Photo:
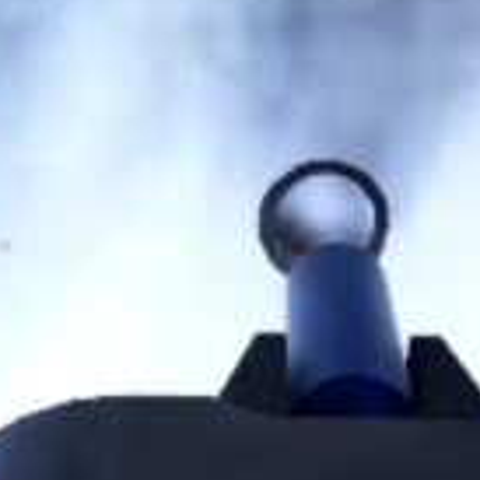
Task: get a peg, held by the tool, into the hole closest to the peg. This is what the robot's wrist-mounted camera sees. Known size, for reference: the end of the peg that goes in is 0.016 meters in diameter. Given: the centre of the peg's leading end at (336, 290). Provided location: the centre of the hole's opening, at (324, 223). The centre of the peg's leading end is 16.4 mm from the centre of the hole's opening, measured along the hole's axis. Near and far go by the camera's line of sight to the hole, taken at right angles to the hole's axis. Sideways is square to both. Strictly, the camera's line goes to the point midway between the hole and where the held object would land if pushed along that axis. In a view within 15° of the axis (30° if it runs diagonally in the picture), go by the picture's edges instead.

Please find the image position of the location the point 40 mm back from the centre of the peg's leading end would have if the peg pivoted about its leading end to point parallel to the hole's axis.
(384, 395)
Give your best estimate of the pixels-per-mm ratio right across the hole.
6.0
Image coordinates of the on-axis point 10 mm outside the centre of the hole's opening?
(333, 241)
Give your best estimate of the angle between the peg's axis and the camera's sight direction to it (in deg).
20°
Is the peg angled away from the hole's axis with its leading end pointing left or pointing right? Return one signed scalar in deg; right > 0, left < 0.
7
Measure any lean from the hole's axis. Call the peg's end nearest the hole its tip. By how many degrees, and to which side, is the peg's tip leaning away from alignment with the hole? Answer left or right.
7 degrees, right
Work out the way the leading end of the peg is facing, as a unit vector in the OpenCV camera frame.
[0.00, -0.25, 0.97]
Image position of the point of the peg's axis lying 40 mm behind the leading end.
(346, 403)
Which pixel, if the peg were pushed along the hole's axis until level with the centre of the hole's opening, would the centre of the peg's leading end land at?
(322, 258)
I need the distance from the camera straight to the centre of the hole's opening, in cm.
21.0 cm
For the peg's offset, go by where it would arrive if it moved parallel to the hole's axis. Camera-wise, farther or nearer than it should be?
Farther
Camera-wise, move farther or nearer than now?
Nearer
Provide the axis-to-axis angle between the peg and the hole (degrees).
7°
